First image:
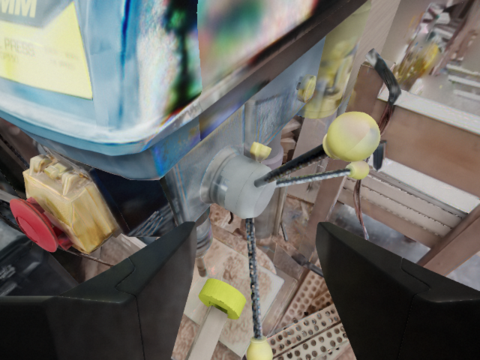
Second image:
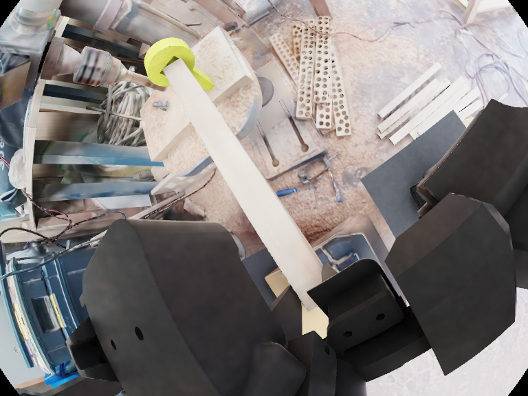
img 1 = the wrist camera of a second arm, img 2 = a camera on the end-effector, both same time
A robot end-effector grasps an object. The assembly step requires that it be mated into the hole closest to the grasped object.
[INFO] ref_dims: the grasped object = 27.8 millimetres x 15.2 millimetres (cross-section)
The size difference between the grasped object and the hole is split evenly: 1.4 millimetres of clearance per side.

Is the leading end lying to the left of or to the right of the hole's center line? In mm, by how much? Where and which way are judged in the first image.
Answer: right, 2.6 mm
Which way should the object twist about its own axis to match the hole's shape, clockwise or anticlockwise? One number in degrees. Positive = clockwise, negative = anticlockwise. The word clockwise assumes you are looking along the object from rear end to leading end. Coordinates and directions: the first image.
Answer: -24
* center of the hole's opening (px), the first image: (218, 307)
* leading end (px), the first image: (218, 310)
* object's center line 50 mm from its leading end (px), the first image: (202, 347)
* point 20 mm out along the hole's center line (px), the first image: (211, 320)
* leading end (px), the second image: (173, 67)
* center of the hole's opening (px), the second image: (171, 66)
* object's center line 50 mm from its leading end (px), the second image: (185, 85)
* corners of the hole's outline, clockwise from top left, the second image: (174, 55), (183, 61), (169, 77), (159, 73)
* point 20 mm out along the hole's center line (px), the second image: (175, 74)
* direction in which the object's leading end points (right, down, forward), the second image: [-0.53, -0.81, 0.26]
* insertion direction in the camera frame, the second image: [-0.49, -0.85, 0.21]
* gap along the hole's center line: 3.8 mm
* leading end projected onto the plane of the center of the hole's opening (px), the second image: (173, 65)
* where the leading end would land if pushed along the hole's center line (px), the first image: (219, 308)
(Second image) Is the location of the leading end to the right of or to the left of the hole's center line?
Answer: right
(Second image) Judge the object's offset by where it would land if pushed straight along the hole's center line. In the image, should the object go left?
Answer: Yes
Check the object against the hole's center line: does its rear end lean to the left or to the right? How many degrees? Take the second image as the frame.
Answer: right, 3°
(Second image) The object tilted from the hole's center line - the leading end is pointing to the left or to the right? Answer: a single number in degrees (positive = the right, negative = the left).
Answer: -3
